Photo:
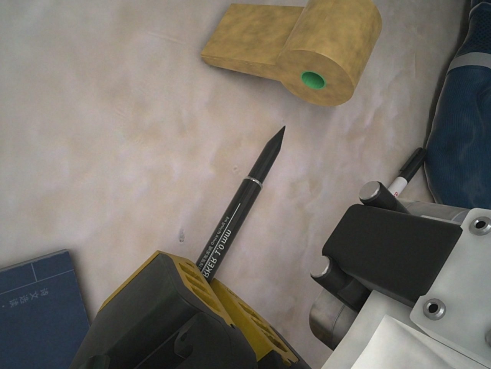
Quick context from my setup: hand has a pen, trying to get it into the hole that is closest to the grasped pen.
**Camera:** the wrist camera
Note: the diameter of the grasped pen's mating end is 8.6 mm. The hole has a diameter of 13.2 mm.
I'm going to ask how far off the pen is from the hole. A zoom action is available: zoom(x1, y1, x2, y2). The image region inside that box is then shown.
zoom(230, 40, 370, 180)
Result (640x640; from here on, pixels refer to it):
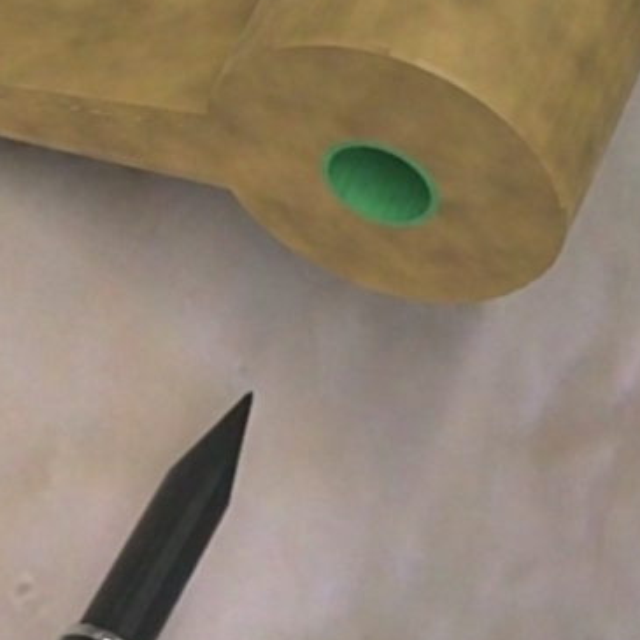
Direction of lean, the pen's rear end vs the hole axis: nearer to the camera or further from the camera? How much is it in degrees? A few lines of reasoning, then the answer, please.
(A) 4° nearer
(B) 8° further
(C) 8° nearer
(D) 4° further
If it were straight, the pen would be seen about 63° from end-on
It's seen about 55° from end-on
Its rear end leans 63 - 55 = 8° nearer to the camera, so its leading end points further from the camera
So: C
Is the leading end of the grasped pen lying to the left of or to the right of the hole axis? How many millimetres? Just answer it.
2.7 mm left
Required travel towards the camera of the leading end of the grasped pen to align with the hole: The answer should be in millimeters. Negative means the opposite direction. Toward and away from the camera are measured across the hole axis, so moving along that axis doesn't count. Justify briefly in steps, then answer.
Leading end at [252, 391], hole at [378, 184]
Gap along the axis ≈ 28.1 mm
Pushed straight in, it lands at [342, 207]
Its miss has a component of 36.7 px further from the camera
Scale that way ≈ 4.74 px/mm
Offset = 36.7 / 4.74 = 7.7 mm
So: 7.7
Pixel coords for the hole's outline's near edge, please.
[394, 154]
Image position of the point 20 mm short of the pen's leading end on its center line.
[182, 516]
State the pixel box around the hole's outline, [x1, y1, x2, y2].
[327, 146, 431, 221]
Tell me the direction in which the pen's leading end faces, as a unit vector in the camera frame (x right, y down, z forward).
[0.45, -0.79, 0.42]
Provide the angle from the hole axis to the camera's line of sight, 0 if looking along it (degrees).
56
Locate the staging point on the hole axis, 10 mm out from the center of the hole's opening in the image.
[346, 250]
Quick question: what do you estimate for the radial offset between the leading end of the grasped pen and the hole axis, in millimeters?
8.2
